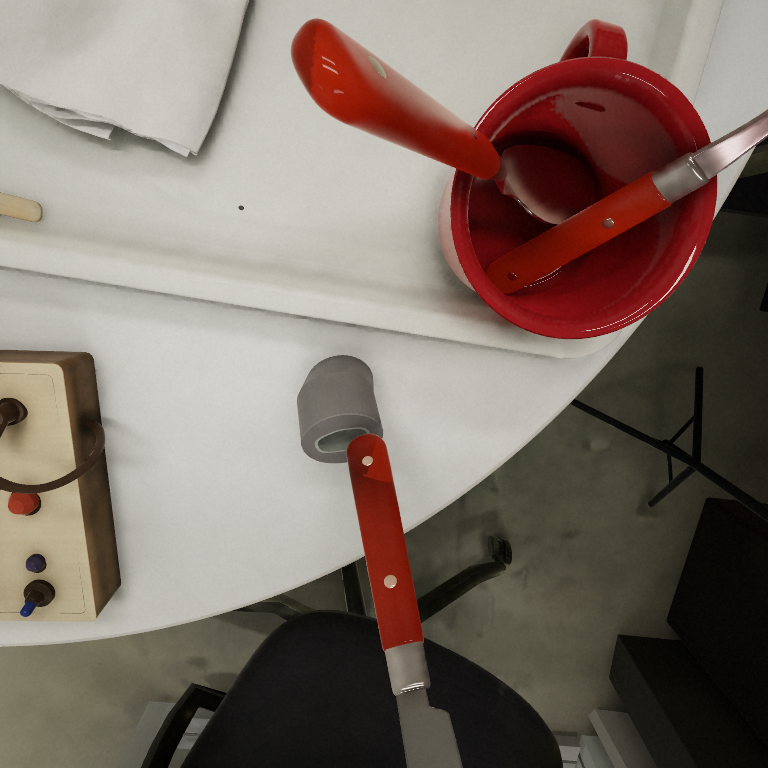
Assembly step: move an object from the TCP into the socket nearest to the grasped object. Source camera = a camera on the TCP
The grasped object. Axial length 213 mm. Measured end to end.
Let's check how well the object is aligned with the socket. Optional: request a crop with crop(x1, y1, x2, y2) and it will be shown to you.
crop(250, 380, 480, 610)
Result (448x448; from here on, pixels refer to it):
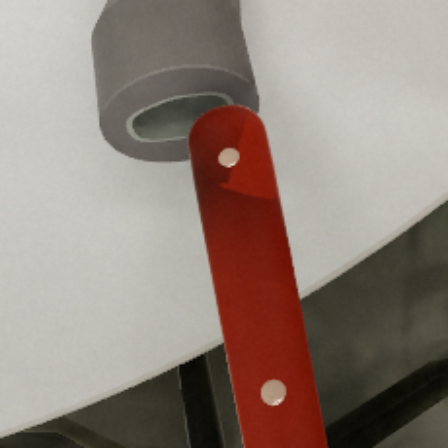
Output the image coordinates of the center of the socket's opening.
x=181, y=117
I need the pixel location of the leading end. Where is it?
x=221, y=109
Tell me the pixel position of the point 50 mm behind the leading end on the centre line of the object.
x=260, y=315
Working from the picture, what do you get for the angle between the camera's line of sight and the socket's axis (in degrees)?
55 degrees
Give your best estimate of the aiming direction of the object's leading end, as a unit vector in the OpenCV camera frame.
[-0.18, -0.73, 0.65]
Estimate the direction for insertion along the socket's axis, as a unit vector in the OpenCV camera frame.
[-0.19, -0.73, 0.65]
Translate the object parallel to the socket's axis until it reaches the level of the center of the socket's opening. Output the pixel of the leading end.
x=218, y=94
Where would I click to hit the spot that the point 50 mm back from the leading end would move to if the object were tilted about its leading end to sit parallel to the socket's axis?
x=264, y=314
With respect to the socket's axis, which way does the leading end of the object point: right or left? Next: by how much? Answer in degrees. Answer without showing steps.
Right, 1 degree
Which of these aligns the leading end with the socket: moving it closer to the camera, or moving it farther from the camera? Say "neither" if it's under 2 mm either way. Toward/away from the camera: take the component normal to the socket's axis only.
Farther
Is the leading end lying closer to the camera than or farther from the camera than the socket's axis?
Closer
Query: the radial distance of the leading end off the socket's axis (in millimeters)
11.4 mm
